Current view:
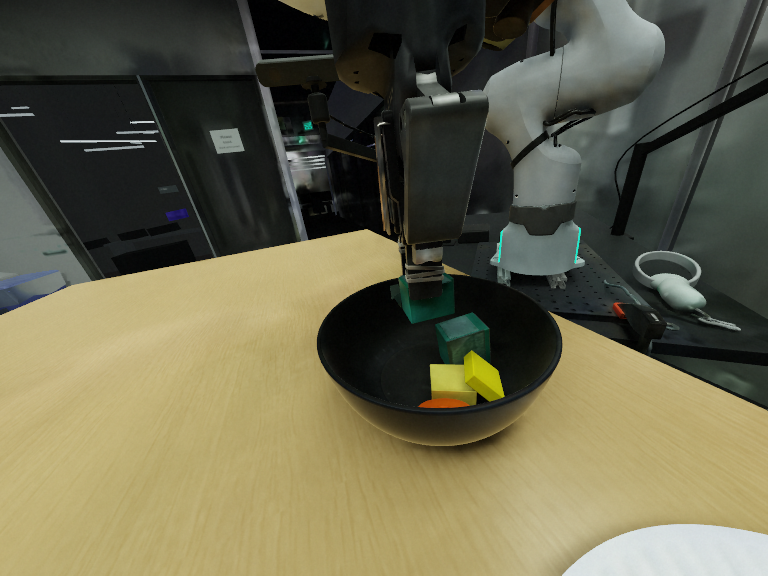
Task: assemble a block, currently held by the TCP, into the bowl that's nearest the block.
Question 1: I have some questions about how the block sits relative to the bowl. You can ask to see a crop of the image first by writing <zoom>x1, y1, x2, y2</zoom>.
<zoom>210, 120, 650, 560</zoom>
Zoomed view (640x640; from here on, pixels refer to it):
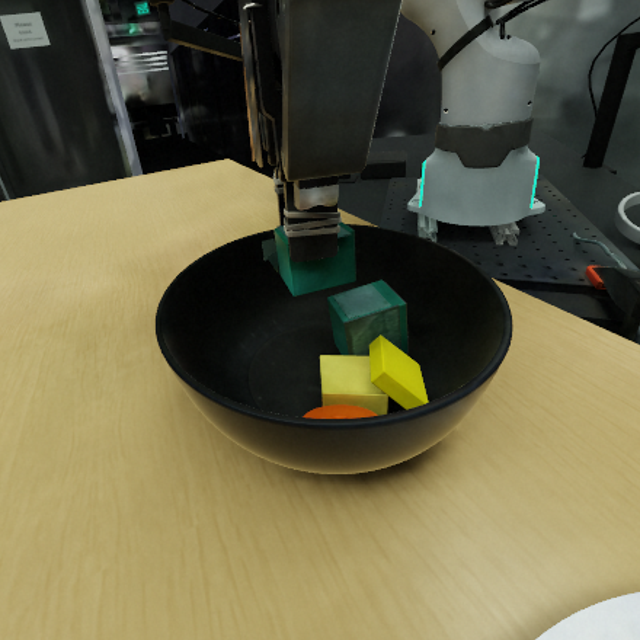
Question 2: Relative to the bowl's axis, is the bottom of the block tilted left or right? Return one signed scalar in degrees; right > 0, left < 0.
2.1
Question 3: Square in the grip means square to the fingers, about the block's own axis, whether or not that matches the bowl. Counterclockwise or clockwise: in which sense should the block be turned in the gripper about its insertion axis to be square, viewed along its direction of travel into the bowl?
Clockwise
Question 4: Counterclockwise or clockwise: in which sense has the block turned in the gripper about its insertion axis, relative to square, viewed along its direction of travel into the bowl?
Counterclockwise
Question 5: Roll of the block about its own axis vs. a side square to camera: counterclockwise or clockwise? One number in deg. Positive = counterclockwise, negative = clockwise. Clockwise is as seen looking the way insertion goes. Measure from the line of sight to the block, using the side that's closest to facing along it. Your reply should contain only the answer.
18.2
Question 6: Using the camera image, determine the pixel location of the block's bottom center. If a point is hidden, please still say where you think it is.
[315, 278]
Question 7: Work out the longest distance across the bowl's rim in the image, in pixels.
342 px
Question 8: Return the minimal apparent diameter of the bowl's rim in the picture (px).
193 px
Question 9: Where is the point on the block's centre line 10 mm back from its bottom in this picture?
[313, 261]
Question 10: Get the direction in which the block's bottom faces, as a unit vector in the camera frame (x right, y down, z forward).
[0.15, 0.91, 0.38]
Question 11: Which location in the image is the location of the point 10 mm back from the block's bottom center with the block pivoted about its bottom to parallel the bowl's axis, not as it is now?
[314, 262]
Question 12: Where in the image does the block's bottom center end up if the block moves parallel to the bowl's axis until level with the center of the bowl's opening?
[315, 283]
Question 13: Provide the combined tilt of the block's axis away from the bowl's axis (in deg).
2.4°
